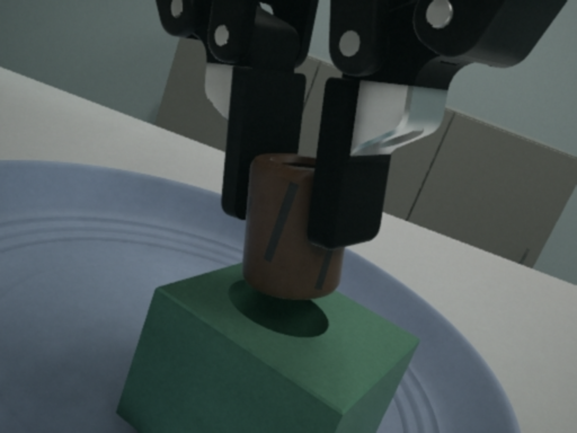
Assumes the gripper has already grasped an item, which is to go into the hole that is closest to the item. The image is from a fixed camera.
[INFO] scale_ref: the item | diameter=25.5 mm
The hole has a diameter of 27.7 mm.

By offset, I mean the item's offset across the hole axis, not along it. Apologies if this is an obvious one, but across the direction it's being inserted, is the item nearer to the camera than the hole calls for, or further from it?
further
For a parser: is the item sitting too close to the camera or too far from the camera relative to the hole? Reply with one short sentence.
It is too far from the camera.
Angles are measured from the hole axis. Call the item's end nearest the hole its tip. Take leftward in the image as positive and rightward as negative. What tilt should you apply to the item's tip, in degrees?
14°
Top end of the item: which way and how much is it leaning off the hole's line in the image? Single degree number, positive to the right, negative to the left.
-14°
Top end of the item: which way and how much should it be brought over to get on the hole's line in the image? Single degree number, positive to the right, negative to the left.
14°
